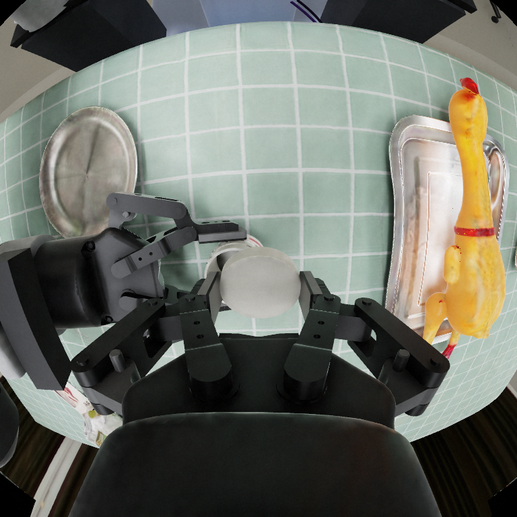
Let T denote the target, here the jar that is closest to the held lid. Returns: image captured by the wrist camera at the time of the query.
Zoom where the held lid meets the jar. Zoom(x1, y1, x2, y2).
zoom(160, 190, 370, 400)
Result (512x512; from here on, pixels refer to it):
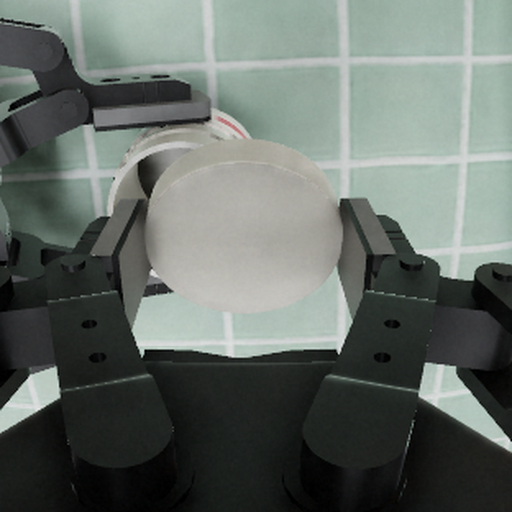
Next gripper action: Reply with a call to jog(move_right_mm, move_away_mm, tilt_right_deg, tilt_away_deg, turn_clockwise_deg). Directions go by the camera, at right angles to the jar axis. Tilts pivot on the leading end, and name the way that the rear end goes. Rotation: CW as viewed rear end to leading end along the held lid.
jog(-17.5, 5.5, -2, -15, 0)
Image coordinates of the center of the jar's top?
(182, 216)
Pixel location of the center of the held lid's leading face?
(243, 219)
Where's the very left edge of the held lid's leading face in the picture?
(148, 209)
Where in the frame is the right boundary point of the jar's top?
(260, 225)
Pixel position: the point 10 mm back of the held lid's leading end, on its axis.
(243, 243)
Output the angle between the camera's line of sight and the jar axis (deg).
24
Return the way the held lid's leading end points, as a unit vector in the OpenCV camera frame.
[0.01, -0.55, 0.83]
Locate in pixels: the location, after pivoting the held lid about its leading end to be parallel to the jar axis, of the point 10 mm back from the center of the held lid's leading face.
(243, 235)
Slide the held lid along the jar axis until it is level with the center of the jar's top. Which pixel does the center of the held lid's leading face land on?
(243, 206)
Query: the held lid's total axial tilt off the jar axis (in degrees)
15
